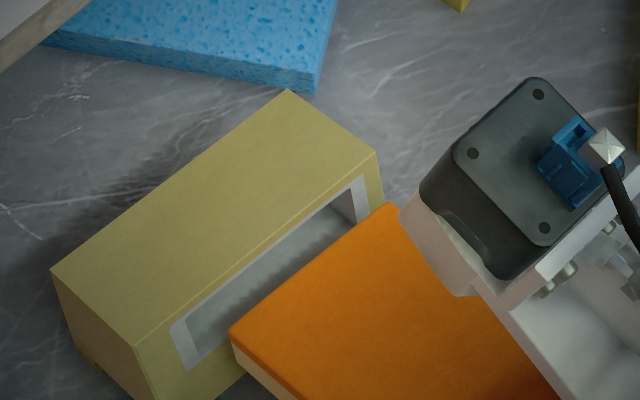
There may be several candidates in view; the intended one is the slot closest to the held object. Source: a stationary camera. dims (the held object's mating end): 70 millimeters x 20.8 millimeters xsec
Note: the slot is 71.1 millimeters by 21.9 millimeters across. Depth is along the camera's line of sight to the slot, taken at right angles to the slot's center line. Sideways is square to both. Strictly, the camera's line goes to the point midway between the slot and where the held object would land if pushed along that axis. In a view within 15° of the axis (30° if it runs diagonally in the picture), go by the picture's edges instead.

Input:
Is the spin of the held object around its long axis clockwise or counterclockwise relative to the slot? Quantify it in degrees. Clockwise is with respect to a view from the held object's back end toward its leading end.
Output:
1° clockwise

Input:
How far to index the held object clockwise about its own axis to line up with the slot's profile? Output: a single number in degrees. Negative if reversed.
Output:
-1

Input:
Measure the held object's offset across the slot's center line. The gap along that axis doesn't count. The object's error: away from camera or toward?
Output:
Away from the camera.

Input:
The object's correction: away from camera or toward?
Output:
Toward the camera.

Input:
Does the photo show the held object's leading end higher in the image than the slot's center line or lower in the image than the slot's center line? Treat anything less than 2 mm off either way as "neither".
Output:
higher

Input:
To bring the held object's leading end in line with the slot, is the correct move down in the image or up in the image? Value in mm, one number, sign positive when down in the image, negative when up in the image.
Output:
5.5

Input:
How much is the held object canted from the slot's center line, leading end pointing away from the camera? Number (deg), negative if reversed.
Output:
-1
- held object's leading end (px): [311, 278]
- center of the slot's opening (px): [275, 271]
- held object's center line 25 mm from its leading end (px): [363, 322]
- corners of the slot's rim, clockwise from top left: [184, 319], [349, 185], [358, 226], [199, 358]
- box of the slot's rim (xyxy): [184, 185, 358, 358]
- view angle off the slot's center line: 57°
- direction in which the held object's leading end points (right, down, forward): [-0.66, -0.53, 0.54]

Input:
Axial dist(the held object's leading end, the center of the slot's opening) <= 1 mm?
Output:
no
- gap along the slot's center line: 9.9 mm
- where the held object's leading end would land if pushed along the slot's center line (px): [291, 262]
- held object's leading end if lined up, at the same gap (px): [295, 287]
